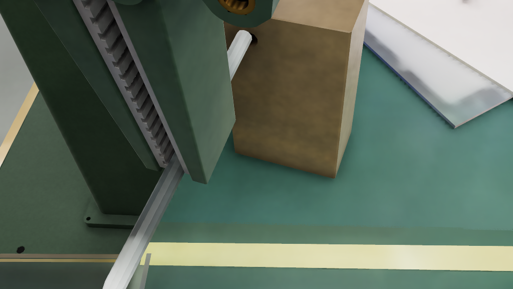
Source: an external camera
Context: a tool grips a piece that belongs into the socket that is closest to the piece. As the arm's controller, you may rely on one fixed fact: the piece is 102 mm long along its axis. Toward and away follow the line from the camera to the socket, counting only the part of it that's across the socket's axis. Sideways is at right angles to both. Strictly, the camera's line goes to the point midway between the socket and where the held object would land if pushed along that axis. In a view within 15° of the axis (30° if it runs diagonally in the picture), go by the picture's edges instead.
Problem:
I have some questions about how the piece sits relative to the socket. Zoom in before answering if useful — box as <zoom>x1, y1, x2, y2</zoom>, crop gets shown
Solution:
<zoom>190, 0, 290, 100</zoom>
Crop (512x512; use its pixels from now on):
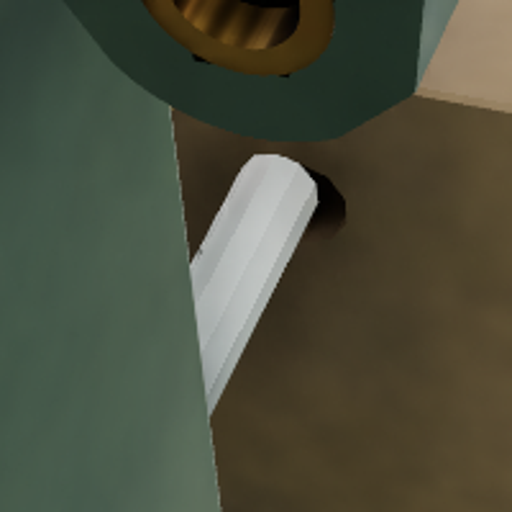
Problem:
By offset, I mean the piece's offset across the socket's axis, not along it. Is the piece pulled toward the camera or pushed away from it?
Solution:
pulled
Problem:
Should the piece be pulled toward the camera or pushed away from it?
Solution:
pushed
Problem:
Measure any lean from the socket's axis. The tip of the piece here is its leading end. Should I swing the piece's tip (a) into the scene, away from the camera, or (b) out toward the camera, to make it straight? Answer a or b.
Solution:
a
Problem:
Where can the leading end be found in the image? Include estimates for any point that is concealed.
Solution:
(285, 175)
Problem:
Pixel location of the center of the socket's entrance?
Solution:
(302, 203)
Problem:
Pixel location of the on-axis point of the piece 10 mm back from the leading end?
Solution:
(230, 280)
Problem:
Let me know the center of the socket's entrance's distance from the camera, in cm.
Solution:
18.4 cm
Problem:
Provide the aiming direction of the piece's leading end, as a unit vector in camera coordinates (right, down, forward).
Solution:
[0.34, -0.79, 0.51]
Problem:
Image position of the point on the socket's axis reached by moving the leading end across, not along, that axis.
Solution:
(289, 225)
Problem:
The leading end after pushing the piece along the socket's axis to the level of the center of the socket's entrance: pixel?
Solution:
(299, 152)
